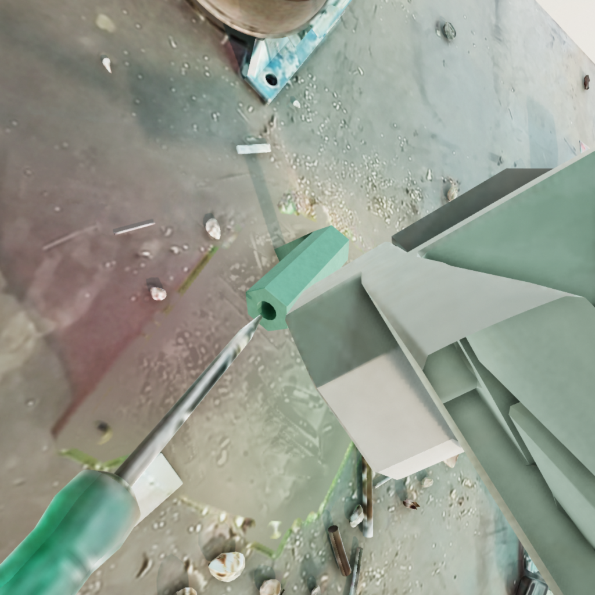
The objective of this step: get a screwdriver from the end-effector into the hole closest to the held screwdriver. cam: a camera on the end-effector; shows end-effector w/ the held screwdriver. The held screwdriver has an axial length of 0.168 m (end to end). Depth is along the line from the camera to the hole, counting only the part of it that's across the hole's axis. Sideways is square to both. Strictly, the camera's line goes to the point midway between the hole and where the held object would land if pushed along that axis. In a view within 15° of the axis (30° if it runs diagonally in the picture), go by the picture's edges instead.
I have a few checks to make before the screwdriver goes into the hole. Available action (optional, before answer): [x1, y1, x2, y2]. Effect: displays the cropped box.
[210, 300, 310, 400]
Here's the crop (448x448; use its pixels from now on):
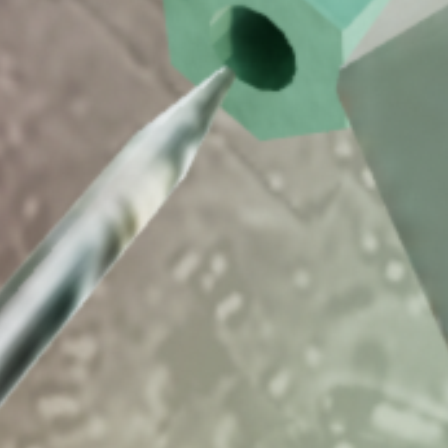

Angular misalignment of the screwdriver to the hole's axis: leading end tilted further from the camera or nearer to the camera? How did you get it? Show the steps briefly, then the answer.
Leading end at (227, 74)
30 mm back along its center line: (66, 267)
If it were straight, that would be at (15, 291)
The difference has a component of 43.0 px nearer to the camera
At about 6.53 px/mm, that's 43.0 / 6.53 = 6.6 mm
Its tail end leans asin(6.6 / 30) = 13° that way, so its leading end points further from the camera
Answer: further

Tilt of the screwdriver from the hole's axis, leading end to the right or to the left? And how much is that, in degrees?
left, 3°

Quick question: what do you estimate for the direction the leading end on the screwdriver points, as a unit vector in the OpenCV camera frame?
[0.33, -0.45, 0.83]

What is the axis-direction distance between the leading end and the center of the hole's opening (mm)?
4.0 mm

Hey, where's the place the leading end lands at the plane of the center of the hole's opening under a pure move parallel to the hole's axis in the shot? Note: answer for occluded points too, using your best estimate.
(251, 50)

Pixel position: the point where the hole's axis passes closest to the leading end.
(228, 73)

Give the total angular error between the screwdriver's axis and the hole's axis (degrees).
13°
